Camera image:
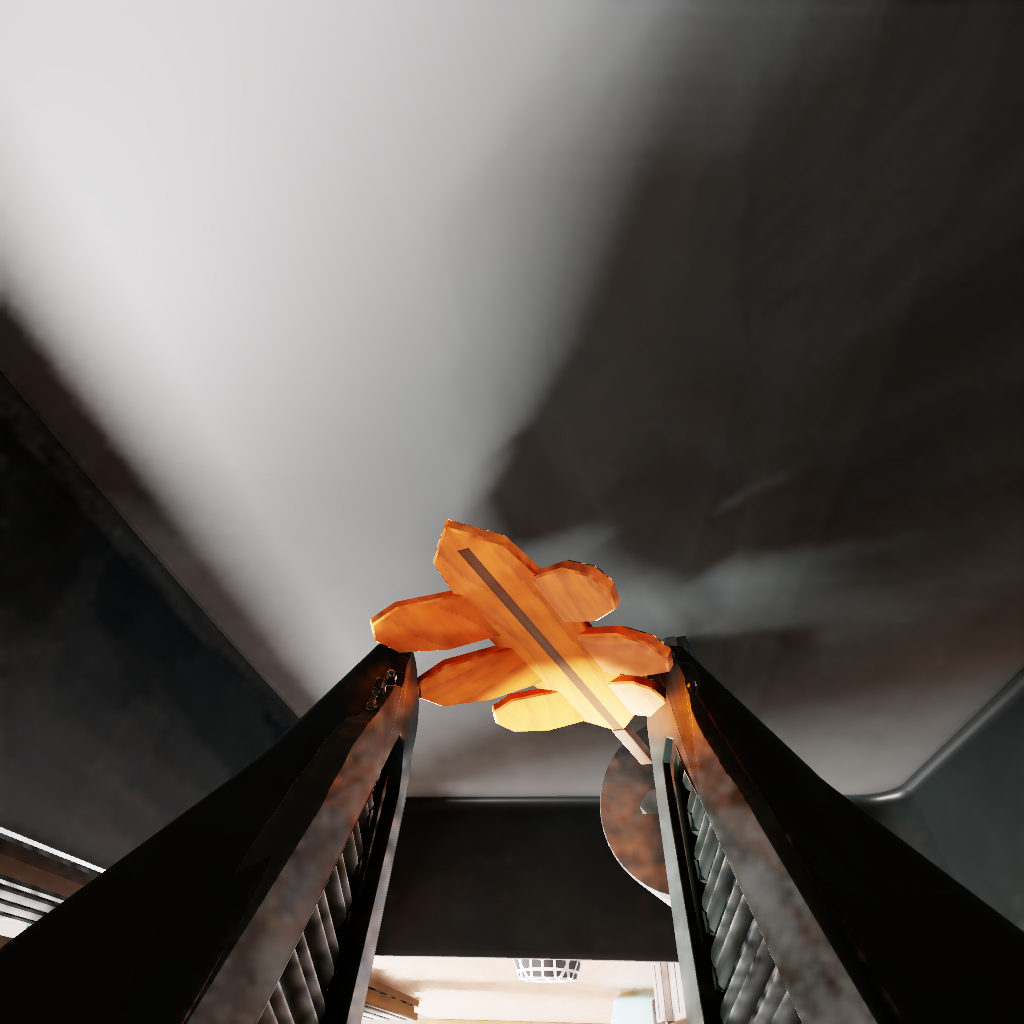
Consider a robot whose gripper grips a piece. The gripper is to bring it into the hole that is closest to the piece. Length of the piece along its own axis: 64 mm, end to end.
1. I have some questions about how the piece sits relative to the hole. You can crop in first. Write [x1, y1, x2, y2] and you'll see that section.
[450, 540, 770, 860]
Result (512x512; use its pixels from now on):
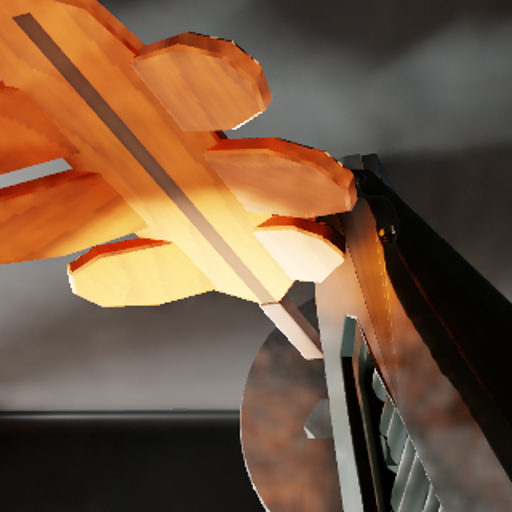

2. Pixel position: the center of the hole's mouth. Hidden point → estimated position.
(371, 416)

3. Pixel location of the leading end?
(315, 350)

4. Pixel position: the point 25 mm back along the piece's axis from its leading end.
(220, 239)

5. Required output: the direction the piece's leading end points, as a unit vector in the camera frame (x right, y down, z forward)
[0.48, 0.64, 0.60]

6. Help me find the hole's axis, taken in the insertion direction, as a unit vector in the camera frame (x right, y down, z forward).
[0.42, 0.60, 0.68]

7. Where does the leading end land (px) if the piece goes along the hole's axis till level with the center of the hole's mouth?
(328, 366)

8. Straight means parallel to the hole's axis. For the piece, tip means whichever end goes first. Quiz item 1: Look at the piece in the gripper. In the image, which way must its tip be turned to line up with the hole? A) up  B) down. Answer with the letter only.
A

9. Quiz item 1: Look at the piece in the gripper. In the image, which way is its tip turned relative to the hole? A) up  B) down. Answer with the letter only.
B

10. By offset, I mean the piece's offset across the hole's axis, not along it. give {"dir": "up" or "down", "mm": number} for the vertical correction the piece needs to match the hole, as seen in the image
{"dir": "down", "mm": 5.9}

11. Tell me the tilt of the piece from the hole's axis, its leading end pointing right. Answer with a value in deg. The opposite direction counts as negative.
4
